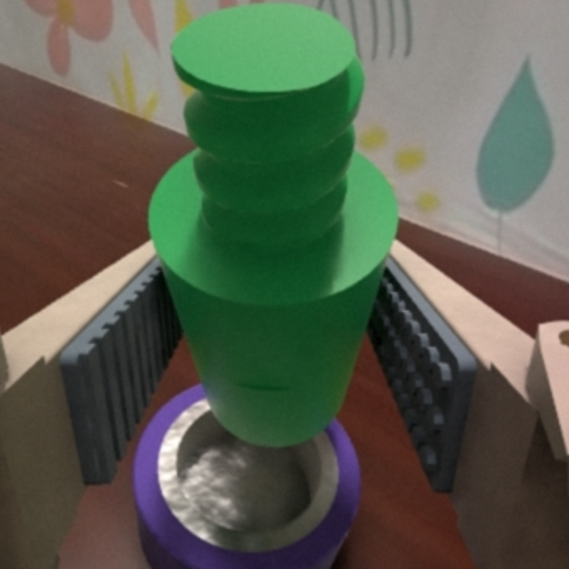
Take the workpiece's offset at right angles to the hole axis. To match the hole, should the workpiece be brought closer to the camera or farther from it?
Closer
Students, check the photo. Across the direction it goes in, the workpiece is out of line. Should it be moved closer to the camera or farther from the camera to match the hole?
Closer
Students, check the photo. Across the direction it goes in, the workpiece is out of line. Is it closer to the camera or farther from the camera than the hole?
Farther
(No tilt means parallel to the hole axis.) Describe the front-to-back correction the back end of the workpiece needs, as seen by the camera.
Leaning away from the camera
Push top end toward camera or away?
away
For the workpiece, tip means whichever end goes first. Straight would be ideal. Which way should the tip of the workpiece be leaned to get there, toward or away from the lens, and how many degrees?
Toward the lens, 19°
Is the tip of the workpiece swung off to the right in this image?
Yes.
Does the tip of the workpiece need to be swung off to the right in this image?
No.
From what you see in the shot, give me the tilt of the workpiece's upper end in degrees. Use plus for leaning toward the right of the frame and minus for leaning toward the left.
-5°
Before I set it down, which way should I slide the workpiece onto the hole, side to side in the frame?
Left
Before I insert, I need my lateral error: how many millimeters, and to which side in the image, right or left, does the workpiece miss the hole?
2.8 mm, right
